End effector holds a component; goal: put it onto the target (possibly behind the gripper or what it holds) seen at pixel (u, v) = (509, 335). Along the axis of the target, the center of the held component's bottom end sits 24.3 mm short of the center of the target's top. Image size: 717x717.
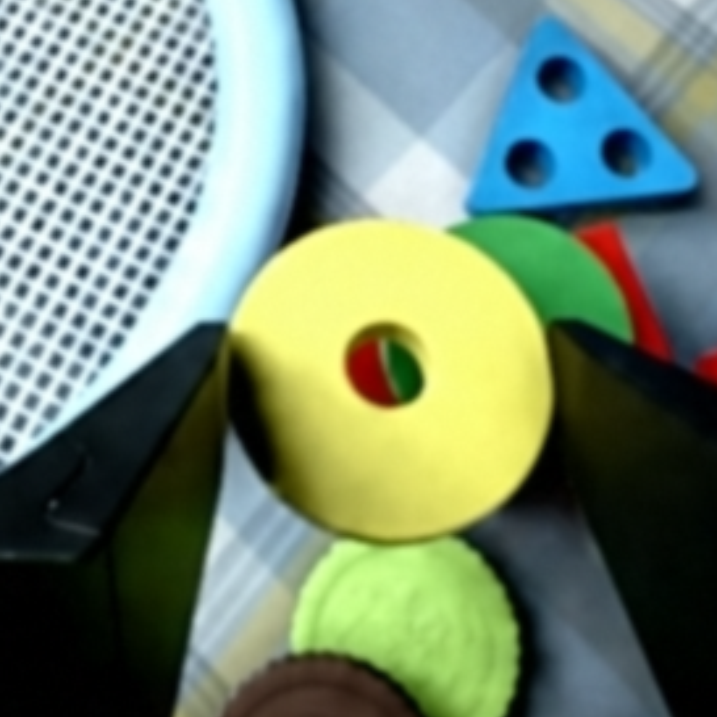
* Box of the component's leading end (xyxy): [228, 242, 537, 547]
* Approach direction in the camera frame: [-0.02, 0.25, 0.97]
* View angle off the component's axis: 18°
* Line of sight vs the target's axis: 16°
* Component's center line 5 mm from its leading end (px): (386, 370)
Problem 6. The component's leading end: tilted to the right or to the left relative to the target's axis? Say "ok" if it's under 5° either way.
ok
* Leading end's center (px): (383, 380)
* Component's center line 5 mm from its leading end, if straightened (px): (387, 379)
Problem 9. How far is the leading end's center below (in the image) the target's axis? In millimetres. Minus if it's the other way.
8.8
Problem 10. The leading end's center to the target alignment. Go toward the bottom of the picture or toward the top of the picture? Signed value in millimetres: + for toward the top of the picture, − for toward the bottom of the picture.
8.8
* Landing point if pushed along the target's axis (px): (366, 387)
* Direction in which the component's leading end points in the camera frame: [-0.02, 0.48, 0.88]
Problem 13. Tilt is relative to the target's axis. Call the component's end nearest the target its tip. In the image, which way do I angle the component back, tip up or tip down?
Tip up
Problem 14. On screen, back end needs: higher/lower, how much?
Lower, 14°
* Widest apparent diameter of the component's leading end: 316 px
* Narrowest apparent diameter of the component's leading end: 298 px
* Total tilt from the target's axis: 14°
